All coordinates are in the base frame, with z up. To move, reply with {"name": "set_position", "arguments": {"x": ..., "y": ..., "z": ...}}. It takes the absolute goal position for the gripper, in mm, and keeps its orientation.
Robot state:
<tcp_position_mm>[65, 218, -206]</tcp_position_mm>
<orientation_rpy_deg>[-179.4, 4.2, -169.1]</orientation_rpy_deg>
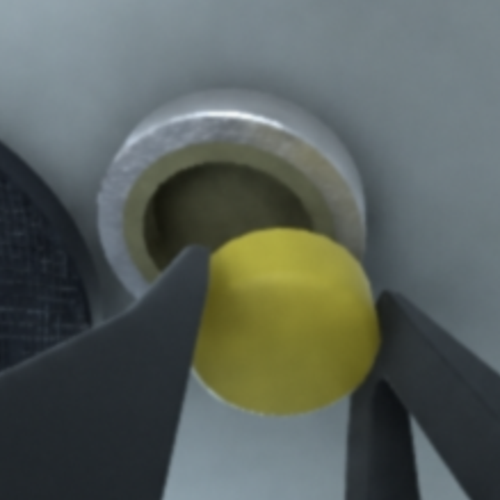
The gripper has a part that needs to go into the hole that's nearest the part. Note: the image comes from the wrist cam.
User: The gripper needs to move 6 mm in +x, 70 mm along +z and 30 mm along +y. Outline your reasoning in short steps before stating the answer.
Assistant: Now at [65, 218, -206]
Move by [6, 30, 70]
x: 65 + 6 = 71
y: 218 + 30 = 248
z: -206 + 70 = -136
Final answer: {"name": "set_position", "arguments": {"x": 71, "y": 248, "z": -136}}
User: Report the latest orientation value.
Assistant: [-179.4, 4.2, -169.1]
